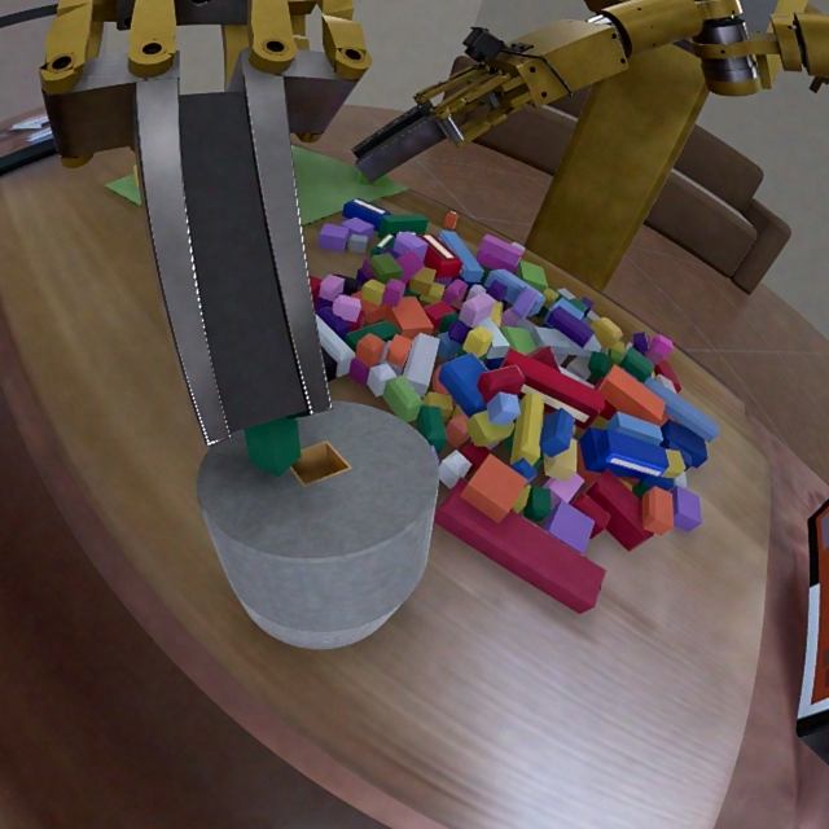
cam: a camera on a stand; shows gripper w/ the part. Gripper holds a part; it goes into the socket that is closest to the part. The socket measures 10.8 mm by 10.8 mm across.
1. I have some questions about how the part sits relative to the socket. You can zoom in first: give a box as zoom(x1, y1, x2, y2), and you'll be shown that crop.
zoom(170, 340, 420, 590)
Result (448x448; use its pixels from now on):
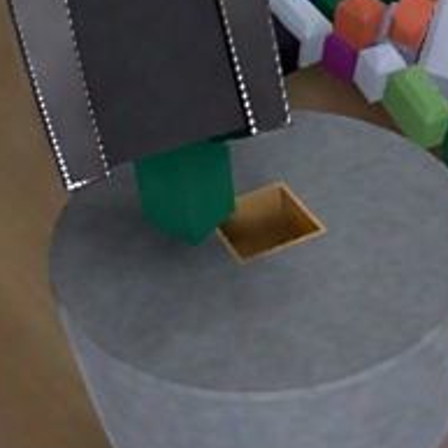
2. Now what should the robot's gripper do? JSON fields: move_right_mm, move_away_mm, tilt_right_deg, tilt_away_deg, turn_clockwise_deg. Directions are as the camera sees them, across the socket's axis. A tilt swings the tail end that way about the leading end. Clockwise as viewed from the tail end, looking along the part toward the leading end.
{"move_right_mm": 8.7, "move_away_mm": 0.7, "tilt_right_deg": 1, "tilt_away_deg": 0, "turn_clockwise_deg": 28}
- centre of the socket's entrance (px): (262, 220)
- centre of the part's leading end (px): (191, 217)
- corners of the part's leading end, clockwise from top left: (145, 224), (187, 189), (236, 210), (195, 247)
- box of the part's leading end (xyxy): [145, 189, 236, 247]
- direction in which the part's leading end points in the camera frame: [-0.06, 0.84, 0.54]
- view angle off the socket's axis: 51.1 degrees
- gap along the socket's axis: 2.3 mm
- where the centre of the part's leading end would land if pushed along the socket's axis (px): (193, 231)
